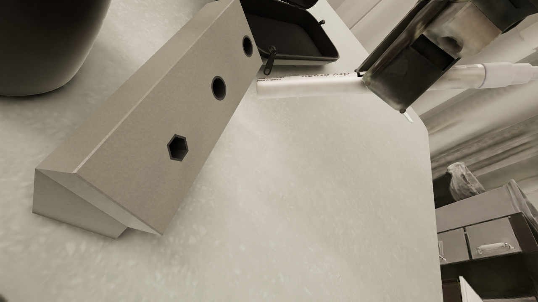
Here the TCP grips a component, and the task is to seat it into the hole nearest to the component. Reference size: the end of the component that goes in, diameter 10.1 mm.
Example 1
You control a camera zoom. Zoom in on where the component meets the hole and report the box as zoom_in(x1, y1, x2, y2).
zoom_in(180, 0, 340, 160)
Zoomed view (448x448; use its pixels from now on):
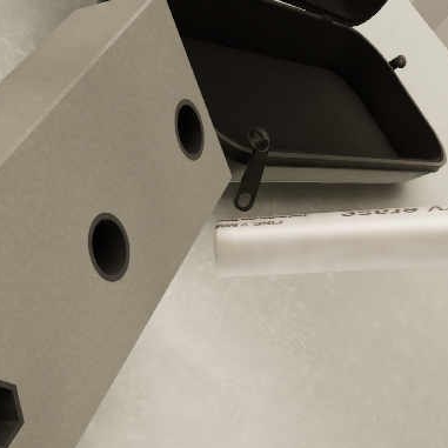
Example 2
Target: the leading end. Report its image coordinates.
(218, 248)
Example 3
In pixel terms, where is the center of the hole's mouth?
(109, 247)
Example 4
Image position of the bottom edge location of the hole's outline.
(113, 275)
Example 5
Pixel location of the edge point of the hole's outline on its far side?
(126, 246)
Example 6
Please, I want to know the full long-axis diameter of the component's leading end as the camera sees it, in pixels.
57 px
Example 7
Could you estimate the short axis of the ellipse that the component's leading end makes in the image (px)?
12 px
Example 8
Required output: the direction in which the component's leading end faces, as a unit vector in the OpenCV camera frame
[-0.98, 0.01, 0.19]
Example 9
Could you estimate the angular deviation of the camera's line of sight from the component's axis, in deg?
77 degrees
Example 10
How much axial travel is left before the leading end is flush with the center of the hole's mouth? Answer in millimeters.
24.0 mm
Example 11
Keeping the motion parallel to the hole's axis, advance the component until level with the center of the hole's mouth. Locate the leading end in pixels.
(111, 257)
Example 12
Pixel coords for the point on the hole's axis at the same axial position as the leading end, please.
(217, 238)
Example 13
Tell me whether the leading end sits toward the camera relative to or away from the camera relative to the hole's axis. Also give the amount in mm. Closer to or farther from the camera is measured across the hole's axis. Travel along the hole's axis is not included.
away, 0.2 mm
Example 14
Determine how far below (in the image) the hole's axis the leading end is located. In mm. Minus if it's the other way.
1.8
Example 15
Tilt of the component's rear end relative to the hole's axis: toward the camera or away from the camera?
away
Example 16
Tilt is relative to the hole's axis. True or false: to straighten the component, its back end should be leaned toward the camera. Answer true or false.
true
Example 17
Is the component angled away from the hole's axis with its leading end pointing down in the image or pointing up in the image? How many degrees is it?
up, 1 degree
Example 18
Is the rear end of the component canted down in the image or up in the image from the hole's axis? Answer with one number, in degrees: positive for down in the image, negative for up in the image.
1
